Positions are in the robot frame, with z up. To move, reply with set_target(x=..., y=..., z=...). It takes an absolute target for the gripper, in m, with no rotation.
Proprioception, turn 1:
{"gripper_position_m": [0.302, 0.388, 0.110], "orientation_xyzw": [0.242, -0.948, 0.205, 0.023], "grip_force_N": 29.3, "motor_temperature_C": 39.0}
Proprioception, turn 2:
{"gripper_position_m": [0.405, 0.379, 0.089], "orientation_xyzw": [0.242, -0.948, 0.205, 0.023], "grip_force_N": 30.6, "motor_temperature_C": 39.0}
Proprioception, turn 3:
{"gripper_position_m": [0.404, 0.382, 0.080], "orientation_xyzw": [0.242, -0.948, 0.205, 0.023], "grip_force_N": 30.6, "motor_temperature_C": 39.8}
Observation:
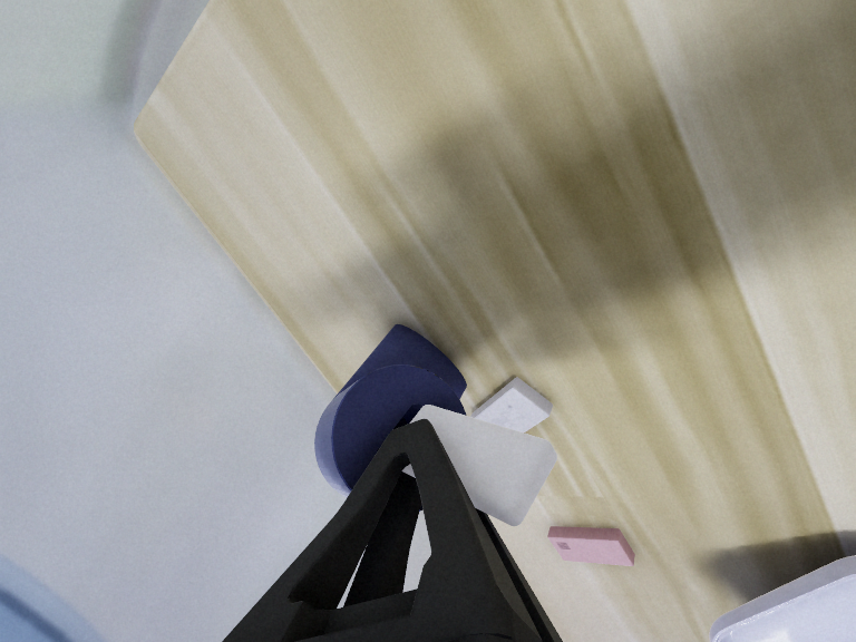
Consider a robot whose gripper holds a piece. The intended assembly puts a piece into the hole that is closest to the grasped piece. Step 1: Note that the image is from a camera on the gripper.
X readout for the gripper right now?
0.404 m
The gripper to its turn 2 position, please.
set_target(x=0.405, y=0.379, z=0.089)
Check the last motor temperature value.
39.8 C
